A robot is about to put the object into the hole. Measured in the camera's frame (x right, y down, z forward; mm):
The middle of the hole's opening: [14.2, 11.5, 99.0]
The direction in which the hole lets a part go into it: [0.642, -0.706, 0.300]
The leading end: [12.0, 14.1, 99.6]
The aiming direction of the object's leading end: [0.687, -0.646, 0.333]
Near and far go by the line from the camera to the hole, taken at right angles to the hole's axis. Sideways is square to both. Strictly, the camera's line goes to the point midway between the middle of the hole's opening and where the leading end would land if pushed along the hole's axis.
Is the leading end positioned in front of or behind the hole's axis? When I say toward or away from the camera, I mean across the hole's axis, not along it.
behind

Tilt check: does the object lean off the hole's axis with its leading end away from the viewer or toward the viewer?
away

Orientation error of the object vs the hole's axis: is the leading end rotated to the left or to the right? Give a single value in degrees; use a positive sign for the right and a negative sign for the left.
4
